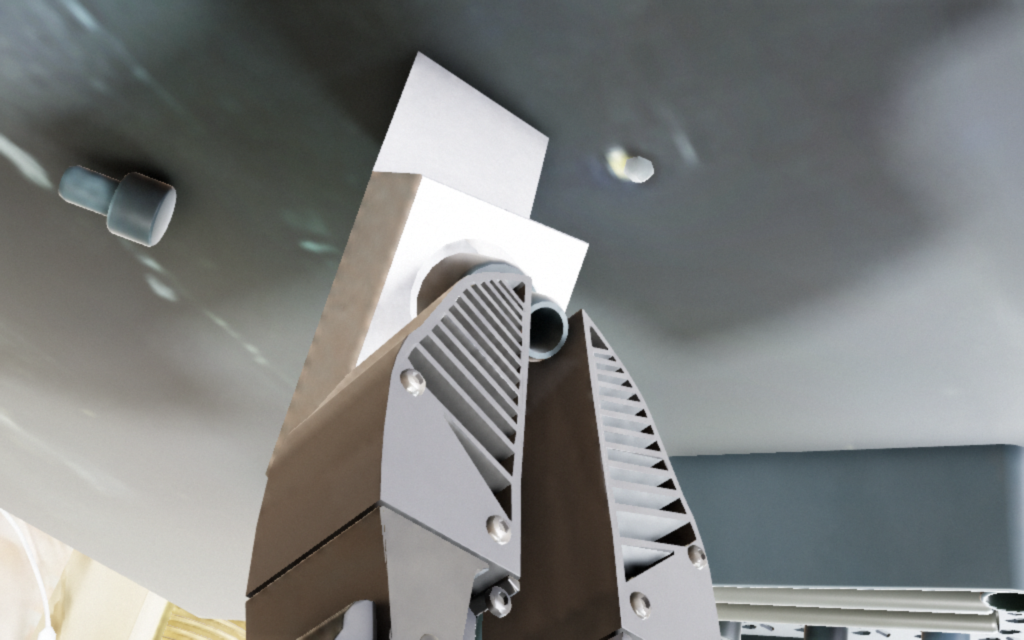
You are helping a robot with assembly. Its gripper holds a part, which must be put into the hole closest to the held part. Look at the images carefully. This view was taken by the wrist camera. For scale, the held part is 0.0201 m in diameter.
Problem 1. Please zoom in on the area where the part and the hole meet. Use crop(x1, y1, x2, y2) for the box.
crop(330, 160, 620, 450)
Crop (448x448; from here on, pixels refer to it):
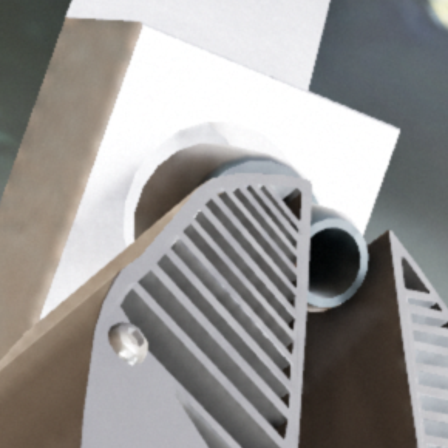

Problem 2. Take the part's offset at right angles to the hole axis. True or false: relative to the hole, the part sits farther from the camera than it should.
False

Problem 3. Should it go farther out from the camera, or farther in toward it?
Farther out from the camera, 3.6 mm.

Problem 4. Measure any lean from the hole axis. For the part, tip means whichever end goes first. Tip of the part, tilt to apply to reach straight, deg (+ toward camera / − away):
-4°

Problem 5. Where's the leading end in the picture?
[203, 221]

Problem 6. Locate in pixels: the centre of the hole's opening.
[216, 218]

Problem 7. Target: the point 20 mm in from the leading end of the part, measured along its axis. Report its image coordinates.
[280, 246]

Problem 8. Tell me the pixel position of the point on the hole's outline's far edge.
[298, 247]

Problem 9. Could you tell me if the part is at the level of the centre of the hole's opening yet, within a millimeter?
no

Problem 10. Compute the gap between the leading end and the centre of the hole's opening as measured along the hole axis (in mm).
4.4

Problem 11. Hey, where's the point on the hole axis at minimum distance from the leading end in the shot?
[229, 223]

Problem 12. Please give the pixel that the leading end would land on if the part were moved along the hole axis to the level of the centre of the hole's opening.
[190, 216]
